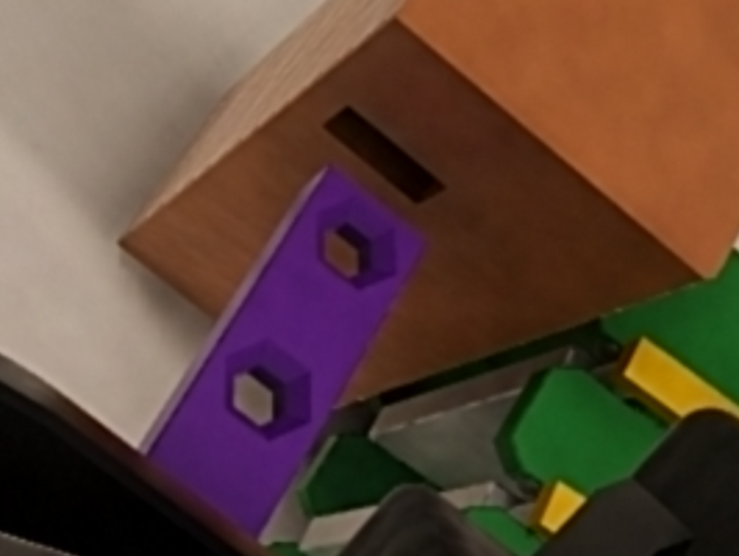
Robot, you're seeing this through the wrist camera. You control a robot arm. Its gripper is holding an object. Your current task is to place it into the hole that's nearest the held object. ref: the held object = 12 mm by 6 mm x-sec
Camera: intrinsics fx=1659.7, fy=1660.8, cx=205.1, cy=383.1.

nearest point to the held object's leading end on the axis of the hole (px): [346, 211]

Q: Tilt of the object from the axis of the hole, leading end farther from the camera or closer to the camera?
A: farther

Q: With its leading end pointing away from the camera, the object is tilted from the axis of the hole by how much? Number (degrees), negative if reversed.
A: 10
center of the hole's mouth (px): [383, 156]
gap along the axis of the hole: 7.2 mm

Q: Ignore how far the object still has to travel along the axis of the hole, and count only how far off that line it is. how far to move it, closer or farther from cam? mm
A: farther, 1.9 mm

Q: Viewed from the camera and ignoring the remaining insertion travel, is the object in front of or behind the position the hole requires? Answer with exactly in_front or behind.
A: in_front
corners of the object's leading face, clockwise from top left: [302, 187], [331, 161], [430, 240], [398, 263]
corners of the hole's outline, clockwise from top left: [320, 125], [348, 104], [448, 187], [417, 205]
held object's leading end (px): [365, 213]
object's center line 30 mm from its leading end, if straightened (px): [197, 466]

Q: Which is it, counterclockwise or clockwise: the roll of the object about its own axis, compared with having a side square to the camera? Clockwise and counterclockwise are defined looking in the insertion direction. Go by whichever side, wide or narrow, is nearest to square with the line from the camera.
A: clockwise
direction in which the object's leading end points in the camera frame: [0.47, -0.75, 0.47]

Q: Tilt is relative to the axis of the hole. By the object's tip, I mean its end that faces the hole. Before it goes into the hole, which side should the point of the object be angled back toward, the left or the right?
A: It should be angled back toward the right.

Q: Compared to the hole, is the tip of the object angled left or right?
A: Left.
